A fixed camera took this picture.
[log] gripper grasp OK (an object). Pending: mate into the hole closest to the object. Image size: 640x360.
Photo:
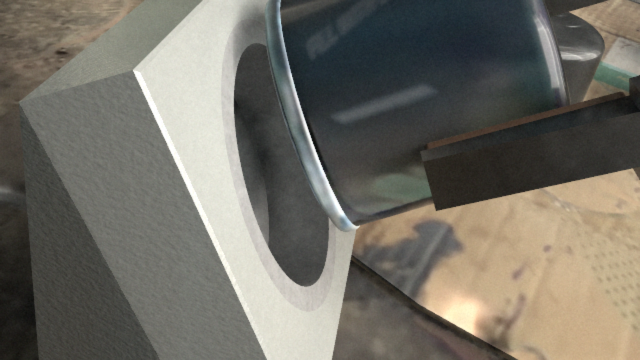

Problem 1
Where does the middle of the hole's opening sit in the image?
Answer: (287, 164)

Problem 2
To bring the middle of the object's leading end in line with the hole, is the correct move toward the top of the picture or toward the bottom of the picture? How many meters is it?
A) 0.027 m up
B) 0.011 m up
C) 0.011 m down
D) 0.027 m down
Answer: C

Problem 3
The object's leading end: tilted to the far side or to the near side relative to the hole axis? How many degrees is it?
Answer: 6 degrees to the near side

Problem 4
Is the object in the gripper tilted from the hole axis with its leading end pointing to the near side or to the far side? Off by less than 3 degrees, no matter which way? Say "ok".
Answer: near side

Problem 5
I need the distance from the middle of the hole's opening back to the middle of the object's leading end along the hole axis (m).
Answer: 0.007

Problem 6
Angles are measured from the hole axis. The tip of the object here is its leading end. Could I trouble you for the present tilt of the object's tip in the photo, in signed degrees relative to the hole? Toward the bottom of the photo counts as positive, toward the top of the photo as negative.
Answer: +4°

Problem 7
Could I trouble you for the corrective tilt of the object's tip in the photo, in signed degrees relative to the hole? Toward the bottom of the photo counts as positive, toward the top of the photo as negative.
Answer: -4°

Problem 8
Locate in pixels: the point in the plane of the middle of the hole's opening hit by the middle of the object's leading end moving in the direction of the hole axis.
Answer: (282, 123)

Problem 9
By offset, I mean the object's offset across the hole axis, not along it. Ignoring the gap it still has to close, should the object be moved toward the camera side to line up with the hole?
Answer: Yes

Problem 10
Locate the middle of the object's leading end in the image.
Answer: (306, 117)

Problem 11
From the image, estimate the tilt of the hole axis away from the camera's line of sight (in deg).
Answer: 72

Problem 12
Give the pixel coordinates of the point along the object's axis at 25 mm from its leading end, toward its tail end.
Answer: (391, 89)

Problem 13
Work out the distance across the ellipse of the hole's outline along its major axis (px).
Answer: 248

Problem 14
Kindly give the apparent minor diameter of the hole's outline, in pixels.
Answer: 79

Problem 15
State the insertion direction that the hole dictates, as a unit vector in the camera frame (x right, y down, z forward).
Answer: [-0.94, 0.20, 0.28]

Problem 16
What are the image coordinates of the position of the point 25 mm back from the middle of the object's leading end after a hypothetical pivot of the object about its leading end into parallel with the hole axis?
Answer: (392, 96)
